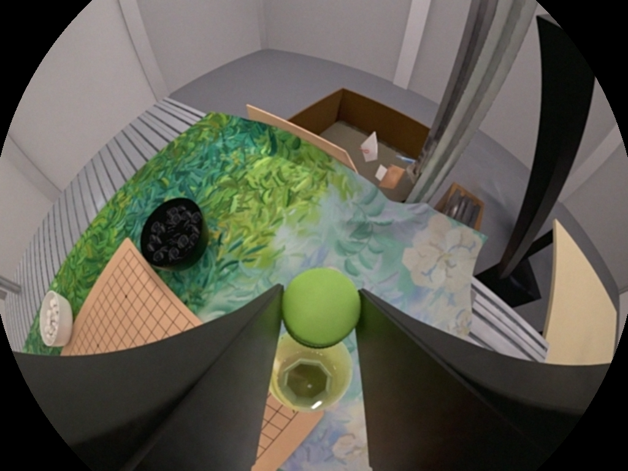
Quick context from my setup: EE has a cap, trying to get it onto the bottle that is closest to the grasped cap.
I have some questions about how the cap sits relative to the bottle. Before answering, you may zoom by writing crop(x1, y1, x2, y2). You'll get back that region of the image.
crop(160, 200, 430, 470)
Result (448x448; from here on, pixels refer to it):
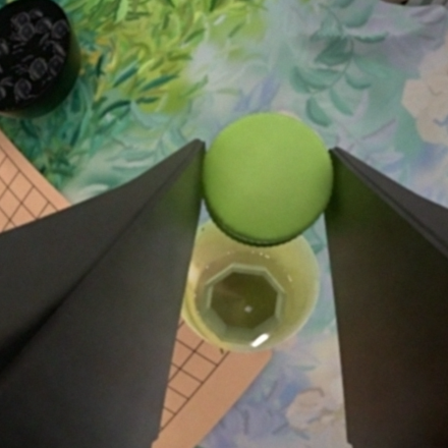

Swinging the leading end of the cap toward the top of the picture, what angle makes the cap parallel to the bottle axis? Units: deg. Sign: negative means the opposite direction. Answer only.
+1

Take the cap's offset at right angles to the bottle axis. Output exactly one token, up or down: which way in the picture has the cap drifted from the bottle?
up

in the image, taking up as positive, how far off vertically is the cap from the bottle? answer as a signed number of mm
+36.7 mm
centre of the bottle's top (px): (243, 307)
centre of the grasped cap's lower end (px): (263, 186)
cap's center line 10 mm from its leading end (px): (266, 181)
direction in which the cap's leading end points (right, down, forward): [-0.04, 0.45, 0.89]
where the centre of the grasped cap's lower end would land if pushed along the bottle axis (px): (261, 192)
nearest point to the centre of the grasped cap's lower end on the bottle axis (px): (242, 320)
